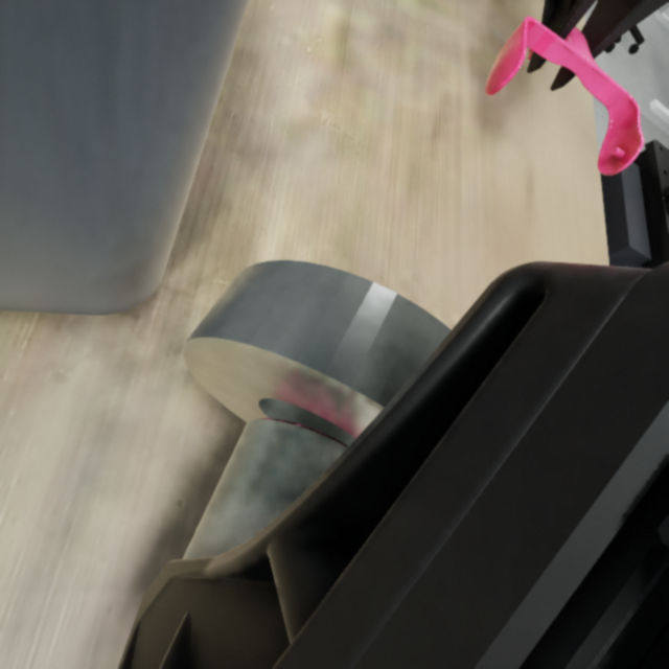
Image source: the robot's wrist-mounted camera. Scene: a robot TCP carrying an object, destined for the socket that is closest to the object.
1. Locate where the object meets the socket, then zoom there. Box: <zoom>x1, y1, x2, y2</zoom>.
<zoom>210, 360, 450, 600</zoom>
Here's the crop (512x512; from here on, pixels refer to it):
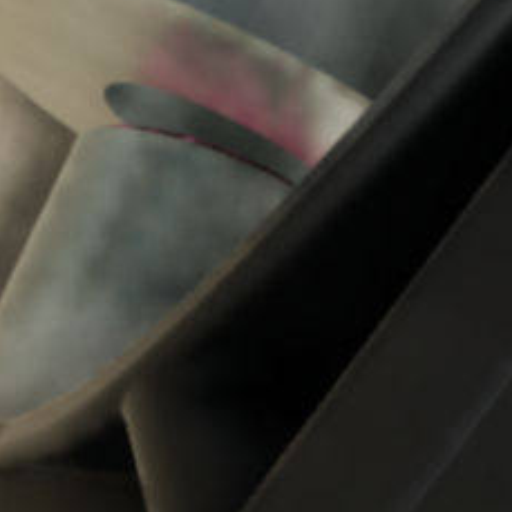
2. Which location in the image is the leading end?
x=208, y=185
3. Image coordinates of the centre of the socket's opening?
x=224, y=157
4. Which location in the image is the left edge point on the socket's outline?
x=103, y=93
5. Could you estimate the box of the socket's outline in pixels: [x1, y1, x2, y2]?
[104, 82, 351, 226]
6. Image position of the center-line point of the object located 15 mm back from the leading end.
x=172, y=281
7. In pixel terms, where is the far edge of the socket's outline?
x=211, y=182
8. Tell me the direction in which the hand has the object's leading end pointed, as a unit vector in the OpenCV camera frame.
[0.31, -0.79, 0.52]
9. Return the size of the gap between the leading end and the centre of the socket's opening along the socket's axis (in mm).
5.1
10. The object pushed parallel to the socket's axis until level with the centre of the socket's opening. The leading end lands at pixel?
x=223, y=156
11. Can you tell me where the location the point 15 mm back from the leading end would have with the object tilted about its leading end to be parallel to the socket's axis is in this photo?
x=160, y=277
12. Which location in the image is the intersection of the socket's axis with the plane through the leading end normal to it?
x=209, y=186
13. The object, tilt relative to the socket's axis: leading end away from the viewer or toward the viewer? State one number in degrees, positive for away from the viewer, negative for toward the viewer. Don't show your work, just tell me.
4
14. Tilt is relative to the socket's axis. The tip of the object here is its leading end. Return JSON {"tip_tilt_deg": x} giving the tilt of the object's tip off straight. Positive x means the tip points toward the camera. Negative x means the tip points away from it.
{"tip_tilt_deg": -4}
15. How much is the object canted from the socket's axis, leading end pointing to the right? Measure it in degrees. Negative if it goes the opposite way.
-7
